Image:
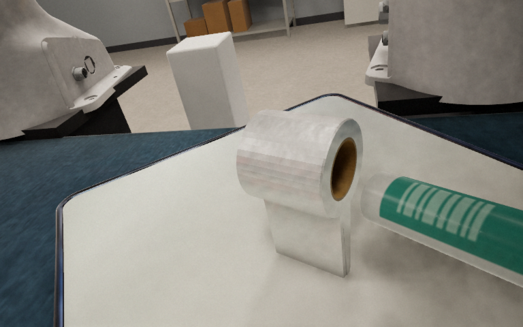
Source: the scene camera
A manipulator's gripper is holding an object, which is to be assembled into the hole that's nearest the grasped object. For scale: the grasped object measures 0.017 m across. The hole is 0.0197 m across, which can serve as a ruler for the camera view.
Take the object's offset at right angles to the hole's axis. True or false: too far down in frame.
True

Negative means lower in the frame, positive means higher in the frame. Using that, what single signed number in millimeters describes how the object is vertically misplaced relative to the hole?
-6.2 mm

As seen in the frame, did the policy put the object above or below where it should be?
Below

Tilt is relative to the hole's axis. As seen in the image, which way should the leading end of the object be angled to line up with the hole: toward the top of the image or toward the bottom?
bottom

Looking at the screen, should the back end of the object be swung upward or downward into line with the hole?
upward

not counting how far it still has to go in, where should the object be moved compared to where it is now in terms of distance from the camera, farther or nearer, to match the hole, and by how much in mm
nearer, 3.7 mm

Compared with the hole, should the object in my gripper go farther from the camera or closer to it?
It should go closer to the camera.

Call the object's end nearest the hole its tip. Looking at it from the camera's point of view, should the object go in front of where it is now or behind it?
front

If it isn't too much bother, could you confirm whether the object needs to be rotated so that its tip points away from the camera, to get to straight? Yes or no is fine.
No
